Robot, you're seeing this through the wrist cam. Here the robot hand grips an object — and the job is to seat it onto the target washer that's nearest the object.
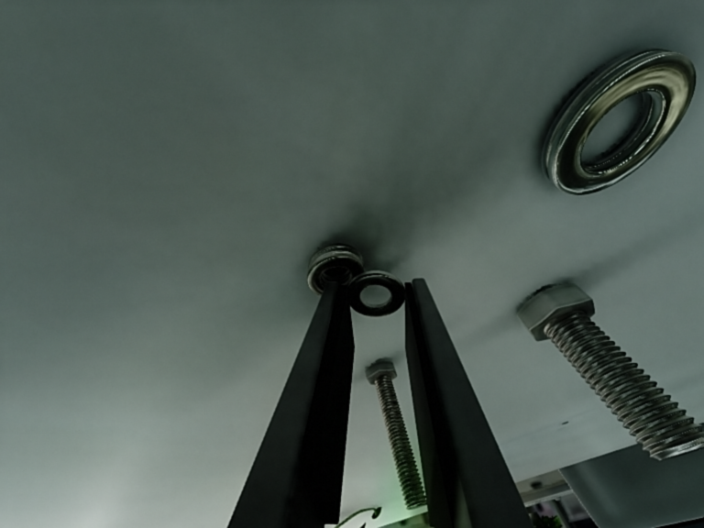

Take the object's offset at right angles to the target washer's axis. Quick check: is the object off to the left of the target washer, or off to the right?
It's off to the right.
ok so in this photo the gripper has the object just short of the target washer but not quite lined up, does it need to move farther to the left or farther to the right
farther to the left
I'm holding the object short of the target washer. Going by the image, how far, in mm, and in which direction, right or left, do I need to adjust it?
12 mm, left
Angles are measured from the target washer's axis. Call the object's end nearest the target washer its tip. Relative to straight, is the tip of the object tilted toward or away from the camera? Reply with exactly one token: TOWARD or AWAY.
AWAY
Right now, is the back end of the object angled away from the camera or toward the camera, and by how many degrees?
Toward the camera, 7.9 degrees
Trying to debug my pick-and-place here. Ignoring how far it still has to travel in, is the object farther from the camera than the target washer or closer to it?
Farther
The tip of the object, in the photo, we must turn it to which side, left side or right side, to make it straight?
left
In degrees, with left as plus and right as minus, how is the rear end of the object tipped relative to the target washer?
+12.4°
